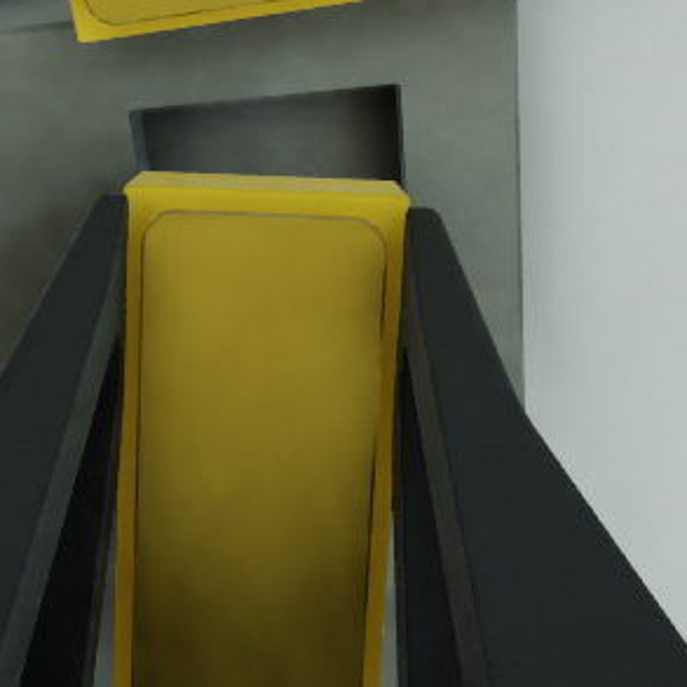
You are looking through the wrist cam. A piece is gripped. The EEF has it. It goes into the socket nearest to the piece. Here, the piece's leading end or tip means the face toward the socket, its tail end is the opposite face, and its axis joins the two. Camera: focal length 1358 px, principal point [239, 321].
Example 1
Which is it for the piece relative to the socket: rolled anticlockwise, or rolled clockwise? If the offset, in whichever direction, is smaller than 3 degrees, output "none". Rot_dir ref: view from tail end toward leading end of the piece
clockwise
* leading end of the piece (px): [257, 423]
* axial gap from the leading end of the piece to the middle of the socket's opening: 26 mm
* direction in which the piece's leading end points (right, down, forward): [0.03, -0.19, 0.98]
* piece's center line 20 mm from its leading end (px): [255, 469]
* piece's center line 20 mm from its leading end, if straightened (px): [254, 515]
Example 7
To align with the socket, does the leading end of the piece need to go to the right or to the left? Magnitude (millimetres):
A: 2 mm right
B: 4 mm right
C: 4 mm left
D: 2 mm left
B
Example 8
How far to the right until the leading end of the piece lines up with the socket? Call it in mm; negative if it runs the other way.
4
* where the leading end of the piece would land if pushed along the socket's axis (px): [260, 329]
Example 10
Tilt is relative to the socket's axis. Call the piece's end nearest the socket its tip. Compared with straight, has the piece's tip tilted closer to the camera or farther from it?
Farther from the camera.
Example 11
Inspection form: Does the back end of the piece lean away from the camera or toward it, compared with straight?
The back end leans 17° toward the camera.
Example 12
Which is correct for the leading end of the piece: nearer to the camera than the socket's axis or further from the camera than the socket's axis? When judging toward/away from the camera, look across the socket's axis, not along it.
further
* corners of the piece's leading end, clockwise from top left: [140, 170], [395, 180], [367, 660], [129, 649]
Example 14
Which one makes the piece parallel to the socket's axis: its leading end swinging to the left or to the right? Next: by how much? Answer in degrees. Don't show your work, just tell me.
0 degrees
